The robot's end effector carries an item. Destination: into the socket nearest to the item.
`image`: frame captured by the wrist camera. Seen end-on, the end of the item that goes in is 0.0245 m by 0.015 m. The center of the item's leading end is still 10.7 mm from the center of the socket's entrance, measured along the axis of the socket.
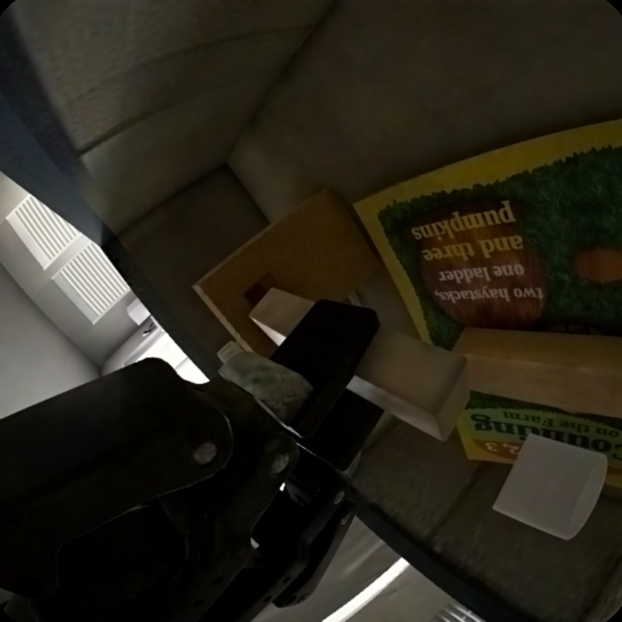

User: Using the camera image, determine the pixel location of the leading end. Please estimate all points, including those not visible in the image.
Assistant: (276, 319)
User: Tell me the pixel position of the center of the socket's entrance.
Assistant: (273, 304)
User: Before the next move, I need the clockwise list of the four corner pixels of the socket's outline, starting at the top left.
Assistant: (242, 293), (269, 270), (302, 314), (277, 337)
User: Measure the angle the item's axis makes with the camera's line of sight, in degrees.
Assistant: 39 degrees
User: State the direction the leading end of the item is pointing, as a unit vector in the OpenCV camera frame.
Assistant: [-0.65, -0.26, 0.71]
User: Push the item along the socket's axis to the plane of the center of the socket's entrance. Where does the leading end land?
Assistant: (268, 316)
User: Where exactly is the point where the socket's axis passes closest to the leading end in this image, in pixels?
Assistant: (282, 306)
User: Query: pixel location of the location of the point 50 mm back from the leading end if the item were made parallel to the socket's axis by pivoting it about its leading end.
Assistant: (346, 338)
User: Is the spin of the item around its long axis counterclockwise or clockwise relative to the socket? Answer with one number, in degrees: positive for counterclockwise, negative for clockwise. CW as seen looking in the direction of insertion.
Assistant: 8
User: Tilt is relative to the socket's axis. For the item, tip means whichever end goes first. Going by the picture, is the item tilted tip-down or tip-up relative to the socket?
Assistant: tip-up
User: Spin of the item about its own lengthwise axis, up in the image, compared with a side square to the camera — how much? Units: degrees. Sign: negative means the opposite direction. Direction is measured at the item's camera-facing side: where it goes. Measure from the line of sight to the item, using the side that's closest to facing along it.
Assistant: 17
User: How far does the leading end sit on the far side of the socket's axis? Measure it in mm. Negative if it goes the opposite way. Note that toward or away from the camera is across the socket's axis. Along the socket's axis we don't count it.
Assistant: -1
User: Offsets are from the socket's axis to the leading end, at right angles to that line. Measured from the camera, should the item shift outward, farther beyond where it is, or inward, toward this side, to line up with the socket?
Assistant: Outward
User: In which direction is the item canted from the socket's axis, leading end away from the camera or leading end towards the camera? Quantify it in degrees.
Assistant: towards, 17 degrees
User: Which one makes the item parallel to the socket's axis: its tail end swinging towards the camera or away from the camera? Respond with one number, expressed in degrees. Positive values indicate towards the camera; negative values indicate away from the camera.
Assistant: 17
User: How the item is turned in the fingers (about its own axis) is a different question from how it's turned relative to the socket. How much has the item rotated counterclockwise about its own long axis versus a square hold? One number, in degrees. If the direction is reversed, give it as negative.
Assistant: 6
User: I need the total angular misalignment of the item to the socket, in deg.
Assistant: 18 degrees
